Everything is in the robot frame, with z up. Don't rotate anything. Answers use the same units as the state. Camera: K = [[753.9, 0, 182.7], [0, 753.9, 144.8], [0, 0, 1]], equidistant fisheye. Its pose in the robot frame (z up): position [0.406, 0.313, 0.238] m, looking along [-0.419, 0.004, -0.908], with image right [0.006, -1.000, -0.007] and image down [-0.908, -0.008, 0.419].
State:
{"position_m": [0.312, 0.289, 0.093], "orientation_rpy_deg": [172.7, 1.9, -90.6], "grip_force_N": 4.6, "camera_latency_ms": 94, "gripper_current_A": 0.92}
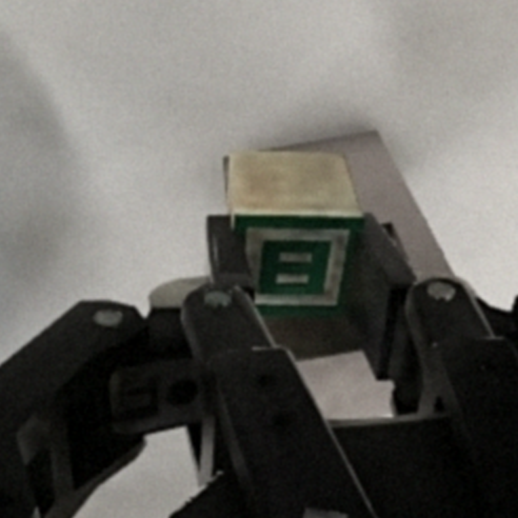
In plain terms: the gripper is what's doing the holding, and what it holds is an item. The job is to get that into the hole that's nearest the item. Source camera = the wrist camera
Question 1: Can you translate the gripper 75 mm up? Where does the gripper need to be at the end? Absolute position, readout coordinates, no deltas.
[0.312, 0.289, 0.168]

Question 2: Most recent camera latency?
94 ms

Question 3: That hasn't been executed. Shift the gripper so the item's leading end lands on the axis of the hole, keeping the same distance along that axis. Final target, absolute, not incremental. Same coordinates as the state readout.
[0.316, 0.271, 0.082]
